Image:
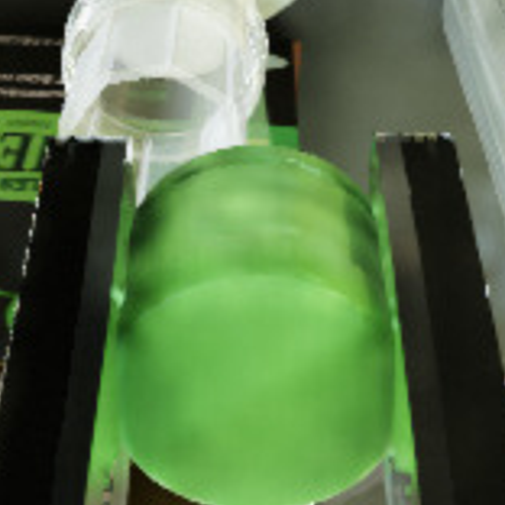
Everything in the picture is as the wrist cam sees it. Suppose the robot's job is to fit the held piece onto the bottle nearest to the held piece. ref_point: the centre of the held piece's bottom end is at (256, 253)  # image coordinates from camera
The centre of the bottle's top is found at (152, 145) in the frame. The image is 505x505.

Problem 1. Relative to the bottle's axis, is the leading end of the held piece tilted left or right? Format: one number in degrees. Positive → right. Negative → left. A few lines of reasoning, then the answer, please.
Leading end at (256, 253)
10 mm back along its center line: (256, 332)
If it were straight, that would be at (256, 332)
The difference has a component of 0.0 px right
At about 11.38 px/mm, that's 0.0 / 11.38 = 0.0 mm
Its back end leans asin(0.0 / 10) = 0° that way
Answer: 0
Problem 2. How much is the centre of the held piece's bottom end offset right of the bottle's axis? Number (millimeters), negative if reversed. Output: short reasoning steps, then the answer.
Leading end at (256, 253), bottle at (152, 145)
Gap along the axis ≈ 12.7 mm
Pushed straight on, it lands at (255, 171)
Its miss has a component of 103.9 px right
Scale that way ≈ 9.35 px/mm
Offset = 103.9 / 9.35 = 11.1 mm
Answer: 11.1
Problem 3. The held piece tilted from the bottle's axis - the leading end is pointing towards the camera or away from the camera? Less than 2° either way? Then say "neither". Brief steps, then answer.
Leading end at (256, 253)
10 mm back along its center line: (256, 332)
If it were straight, that would be at (256, 332)
The difference has a component of 0.2 px towards the camera
At about 9.15 px/mm, that's 0.2 / 9.15 = 0.0 mm
Its back end leans asin(0.0 / 10) = 0° that way
Answer: neither
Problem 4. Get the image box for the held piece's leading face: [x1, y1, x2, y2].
[126, 142, 386, 357]
